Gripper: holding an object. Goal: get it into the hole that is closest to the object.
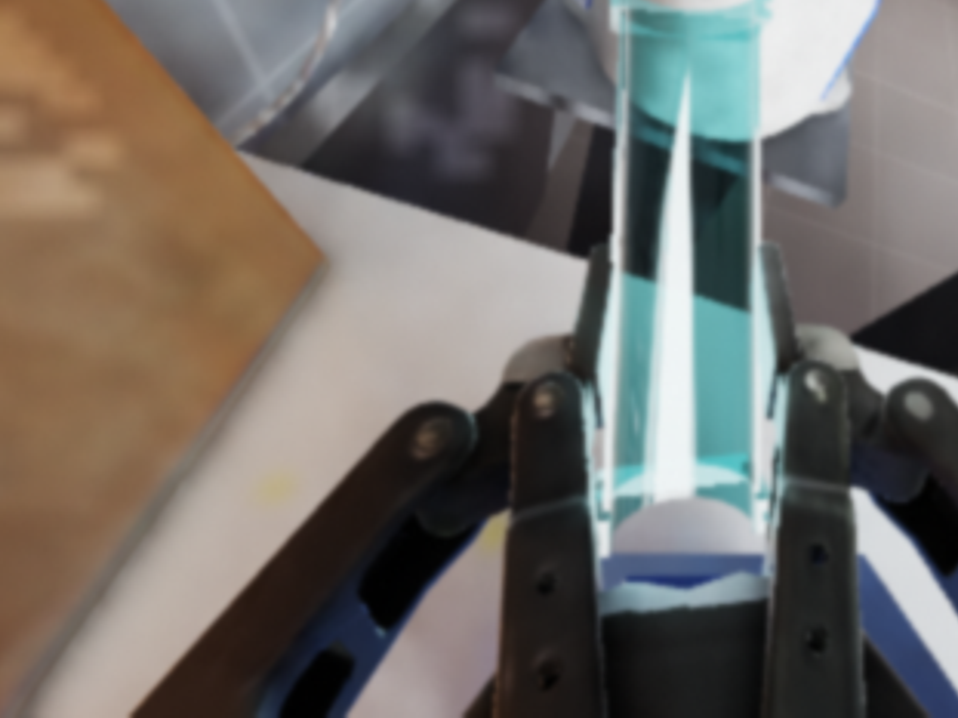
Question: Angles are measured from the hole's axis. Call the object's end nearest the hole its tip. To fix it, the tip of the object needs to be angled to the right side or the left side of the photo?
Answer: It needs to be angled to the left side.
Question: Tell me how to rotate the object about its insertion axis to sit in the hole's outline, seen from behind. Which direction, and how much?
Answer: Counterclockwise, 4 degrees
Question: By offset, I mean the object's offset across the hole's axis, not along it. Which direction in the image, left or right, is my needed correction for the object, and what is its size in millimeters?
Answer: Right, 15.2 mm
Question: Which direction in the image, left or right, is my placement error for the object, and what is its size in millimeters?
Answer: Left, 15.2 mm
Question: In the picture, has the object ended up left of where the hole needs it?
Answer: Yes
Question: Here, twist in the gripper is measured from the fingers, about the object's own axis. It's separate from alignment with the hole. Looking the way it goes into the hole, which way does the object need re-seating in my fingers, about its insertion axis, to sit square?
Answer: Clockwise
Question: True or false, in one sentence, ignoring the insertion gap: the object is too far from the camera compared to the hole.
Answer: True, it is too far from the camera.
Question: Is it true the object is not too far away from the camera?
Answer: No
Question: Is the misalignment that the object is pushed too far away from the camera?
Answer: Yes
